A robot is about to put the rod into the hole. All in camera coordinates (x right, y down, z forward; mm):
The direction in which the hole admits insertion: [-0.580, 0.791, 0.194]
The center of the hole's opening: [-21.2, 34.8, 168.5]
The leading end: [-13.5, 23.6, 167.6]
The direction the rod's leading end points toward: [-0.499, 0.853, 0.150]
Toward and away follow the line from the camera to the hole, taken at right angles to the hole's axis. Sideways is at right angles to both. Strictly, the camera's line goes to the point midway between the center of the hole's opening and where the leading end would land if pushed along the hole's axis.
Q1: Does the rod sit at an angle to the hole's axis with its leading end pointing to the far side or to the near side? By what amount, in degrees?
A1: 2 deg to the near side
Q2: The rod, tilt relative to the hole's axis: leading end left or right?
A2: Right
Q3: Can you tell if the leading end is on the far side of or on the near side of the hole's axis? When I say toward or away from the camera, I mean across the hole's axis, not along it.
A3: Far side
